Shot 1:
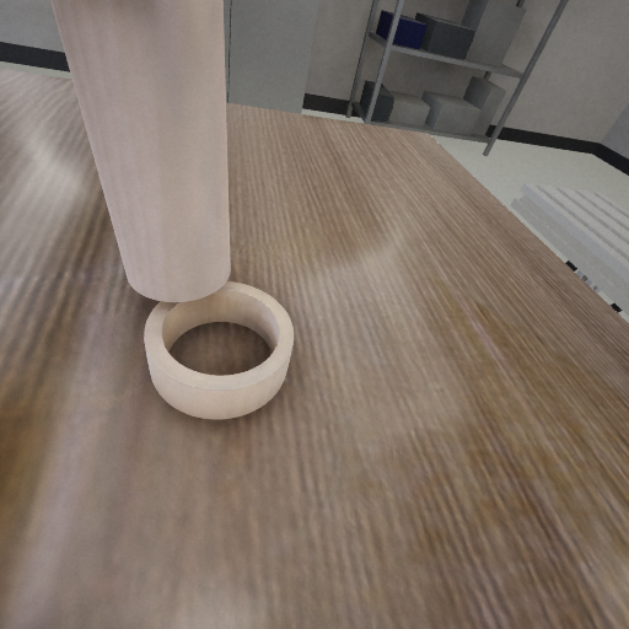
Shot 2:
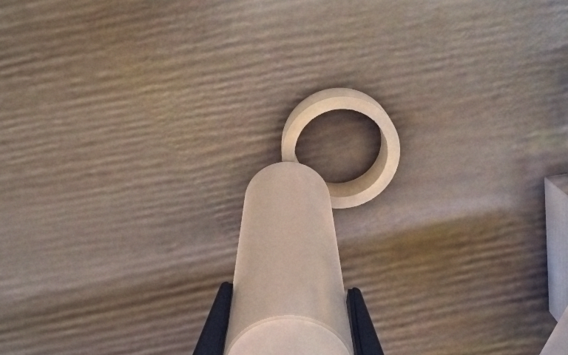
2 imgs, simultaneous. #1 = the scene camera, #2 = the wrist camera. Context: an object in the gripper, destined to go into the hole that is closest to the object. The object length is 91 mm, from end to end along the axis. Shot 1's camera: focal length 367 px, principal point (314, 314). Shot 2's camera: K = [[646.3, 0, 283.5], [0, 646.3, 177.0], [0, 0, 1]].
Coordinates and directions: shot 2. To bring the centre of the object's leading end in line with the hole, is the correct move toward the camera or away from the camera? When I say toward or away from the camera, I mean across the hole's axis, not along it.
toward
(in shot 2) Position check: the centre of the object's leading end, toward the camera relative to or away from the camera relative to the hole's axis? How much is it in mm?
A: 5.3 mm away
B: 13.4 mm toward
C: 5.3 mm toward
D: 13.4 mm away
D
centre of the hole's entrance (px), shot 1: (222, 327)
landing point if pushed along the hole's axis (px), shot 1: (181, 277)
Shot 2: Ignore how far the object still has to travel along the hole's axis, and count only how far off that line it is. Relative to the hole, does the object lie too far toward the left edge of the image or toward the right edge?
It lies too far toward the left edge.
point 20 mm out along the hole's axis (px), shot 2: (346, 172)
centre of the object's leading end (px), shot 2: (287, 201)
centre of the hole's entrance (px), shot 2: (341, 154)
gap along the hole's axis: 3.3 mm
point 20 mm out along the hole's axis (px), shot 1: (224, 273)
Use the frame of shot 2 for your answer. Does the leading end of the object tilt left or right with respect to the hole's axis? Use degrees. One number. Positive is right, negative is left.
0.8
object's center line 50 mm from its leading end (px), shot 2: (288, 275)
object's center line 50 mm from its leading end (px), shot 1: (154, 86)
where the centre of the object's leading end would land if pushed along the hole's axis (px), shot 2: (287, 198)
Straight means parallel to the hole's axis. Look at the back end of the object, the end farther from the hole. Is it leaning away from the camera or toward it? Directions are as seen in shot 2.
Away
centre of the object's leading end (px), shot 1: (180, 269)
